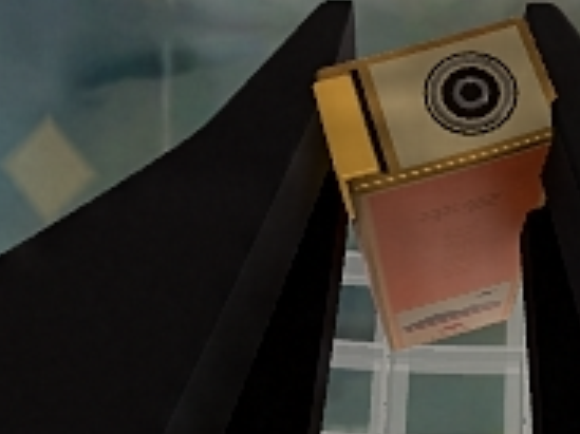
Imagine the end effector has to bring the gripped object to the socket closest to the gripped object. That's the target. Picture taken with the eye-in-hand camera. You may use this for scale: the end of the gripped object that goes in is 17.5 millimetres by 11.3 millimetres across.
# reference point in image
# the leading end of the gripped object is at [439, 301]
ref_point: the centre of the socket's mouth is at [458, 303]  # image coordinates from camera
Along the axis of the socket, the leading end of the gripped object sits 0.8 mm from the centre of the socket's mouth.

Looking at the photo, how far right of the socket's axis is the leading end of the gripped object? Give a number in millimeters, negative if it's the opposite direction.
-2.6
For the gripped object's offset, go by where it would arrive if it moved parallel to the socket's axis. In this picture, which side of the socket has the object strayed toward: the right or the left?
It has strayed toward the left.
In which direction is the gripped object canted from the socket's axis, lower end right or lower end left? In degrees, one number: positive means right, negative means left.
-1
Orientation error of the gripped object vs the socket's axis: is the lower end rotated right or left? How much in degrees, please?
Left, 1°
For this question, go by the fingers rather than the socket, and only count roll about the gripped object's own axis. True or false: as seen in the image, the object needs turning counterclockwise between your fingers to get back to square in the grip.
False
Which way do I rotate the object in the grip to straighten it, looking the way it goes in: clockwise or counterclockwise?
clockwise
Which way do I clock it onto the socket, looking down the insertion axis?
Clockwise
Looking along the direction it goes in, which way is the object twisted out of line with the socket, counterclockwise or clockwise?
It's twisted 19° counterclockwise out of line.
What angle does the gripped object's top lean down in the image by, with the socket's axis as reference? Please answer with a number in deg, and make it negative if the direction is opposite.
1
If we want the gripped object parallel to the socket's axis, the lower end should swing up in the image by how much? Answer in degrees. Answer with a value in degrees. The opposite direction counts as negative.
-1
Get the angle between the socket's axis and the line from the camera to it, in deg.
12°
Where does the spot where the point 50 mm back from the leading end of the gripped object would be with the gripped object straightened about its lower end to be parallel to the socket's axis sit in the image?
[431, 198]
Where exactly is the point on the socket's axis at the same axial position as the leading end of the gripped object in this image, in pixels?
[458, 302]
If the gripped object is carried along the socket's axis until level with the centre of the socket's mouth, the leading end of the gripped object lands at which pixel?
[439, 302]
